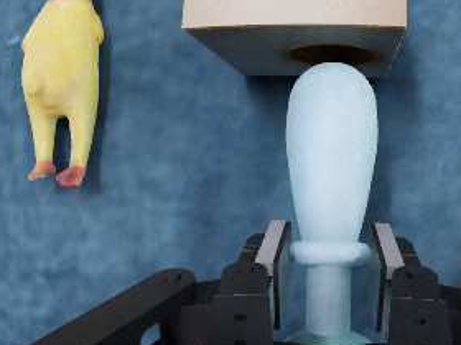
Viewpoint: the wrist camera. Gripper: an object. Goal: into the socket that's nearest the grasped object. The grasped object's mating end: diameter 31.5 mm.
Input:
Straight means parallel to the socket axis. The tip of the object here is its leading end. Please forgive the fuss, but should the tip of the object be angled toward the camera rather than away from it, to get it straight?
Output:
Yes
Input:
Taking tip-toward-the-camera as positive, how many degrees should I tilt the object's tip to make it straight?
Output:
12 degrees
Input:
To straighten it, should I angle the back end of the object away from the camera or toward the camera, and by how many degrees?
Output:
Away from the camera, 12 degrees
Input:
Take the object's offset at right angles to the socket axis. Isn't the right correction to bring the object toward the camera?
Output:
No
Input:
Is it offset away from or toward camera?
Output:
Toward
